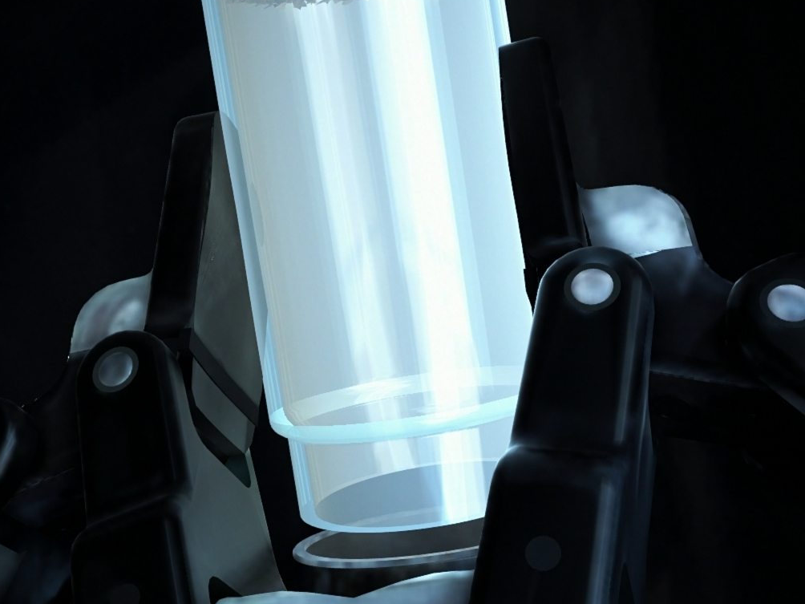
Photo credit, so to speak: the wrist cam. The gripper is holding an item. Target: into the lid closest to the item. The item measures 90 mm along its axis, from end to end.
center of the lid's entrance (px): [434, 528]
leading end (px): [429, 491]
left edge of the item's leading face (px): [301, 512]
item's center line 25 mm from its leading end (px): [402, 324]
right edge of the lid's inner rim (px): [564, 509]
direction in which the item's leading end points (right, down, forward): [0.16, 0.99, 0.04]
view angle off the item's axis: 76°
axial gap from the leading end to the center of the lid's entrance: 7 mm
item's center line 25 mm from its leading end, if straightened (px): [405, 324]
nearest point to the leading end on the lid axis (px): [428, 485]
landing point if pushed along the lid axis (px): [436, 536]

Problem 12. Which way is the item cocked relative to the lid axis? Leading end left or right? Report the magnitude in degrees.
1° right

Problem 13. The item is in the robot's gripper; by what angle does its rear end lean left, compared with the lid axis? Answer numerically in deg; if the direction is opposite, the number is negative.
1

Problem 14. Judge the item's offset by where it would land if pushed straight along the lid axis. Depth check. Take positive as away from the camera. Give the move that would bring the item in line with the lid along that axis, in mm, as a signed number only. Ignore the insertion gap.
+7

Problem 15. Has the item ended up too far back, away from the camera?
No

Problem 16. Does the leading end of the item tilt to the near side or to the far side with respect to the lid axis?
far side

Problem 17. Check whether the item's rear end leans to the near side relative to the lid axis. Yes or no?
yes
